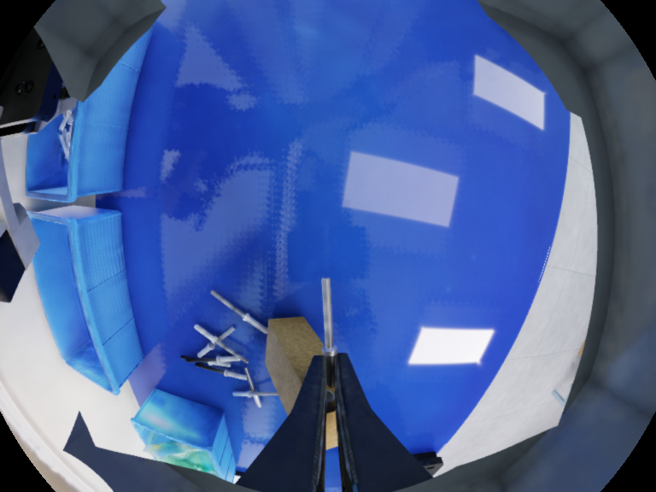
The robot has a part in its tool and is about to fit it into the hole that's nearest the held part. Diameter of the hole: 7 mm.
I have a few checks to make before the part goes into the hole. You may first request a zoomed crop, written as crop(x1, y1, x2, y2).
crop(270, 320, 390, 440)
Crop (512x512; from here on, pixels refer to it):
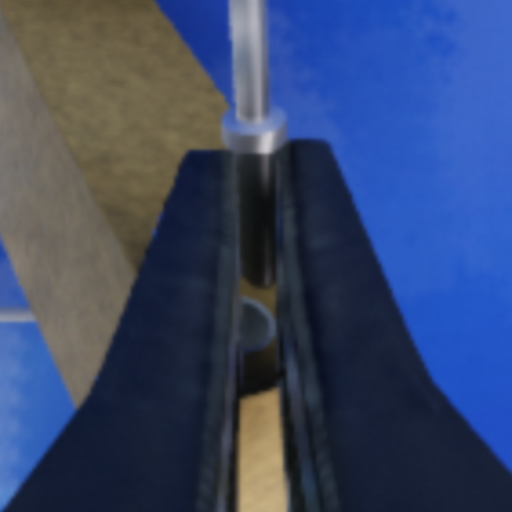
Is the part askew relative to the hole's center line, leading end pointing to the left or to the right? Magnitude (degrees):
14° right
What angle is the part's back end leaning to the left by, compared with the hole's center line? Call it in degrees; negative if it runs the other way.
14
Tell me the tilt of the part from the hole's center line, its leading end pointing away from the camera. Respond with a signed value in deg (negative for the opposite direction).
-5
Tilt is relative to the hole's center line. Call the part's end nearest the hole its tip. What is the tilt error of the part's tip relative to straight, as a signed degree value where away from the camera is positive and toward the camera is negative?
-5°
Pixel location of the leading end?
x=262, y=281
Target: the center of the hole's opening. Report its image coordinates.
x=237, y=323
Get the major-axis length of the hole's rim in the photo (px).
65
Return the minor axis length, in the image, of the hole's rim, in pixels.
46
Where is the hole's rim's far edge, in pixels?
x=244, y=301
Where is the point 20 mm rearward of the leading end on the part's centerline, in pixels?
x=253, y=112
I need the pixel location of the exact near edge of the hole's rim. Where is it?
x=231, y=346
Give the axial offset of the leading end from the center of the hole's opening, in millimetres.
10.1
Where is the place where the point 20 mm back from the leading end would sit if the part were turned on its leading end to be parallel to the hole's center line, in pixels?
x=305, y=131
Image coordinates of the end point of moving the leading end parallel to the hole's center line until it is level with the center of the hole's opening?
x=244, y=343
